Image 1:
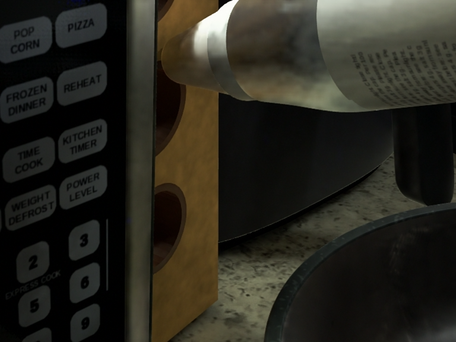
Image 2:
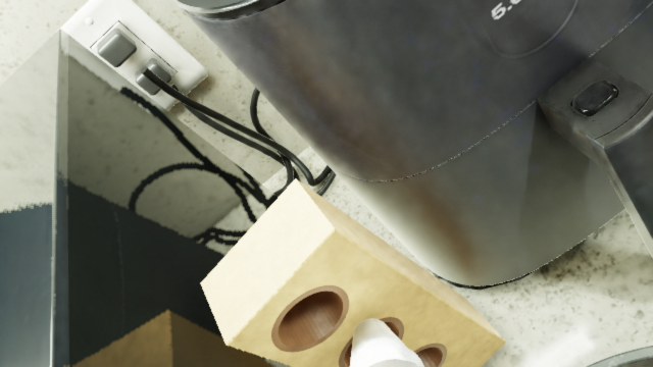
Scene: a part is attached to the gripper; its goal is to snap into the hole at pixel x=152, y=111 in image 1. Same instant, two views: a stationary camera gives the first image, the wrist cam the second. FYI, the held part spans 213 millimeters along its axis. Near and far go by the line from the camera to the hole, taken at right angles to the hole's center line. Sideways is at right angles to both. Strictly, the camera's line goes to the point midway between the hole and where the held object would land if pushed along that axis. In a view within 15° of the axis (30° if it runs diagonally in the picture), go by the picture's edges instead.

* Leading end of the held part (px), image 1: (175, 60)
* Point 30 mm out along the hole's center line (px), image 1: (214, 131)
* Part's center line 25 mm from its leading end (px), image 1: (221, 52)
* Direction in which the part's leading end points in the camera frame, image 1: [-0.71, 0.04, 0.70]
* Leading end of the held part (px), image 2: (369, 330)
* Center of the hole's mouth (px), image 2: (372, 346)
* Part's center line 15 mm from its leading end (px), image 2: (375, 348)
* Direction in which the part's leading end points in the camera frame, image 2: [-0.13, -0.36, 0.92]
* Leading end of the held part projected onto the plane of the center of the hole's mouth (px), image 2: (365, 325)
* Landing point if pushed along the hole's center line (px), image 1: (167, 58)
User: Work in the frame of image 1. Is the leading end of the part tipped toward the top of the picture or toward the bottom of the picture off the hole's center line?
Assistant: Down
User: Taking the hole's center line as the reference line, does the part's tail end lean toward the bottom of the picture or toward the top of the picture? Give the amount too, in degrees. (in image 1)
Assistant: 17.1° up
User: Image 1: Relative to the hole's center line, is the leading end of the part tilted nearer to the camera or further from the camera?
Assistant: Further
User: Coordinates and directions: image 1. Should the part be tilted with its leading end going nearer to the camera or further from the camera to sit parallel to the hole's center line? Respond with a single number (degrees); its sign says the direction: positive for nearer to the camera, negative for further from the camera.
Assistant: 15.5
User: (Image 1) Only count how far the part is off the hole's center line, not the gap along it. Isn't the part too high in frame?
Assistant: Yes
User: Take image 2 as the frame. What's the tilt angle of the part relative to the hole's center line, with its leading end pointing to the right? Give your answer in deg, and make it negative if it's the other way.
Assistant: 10.5
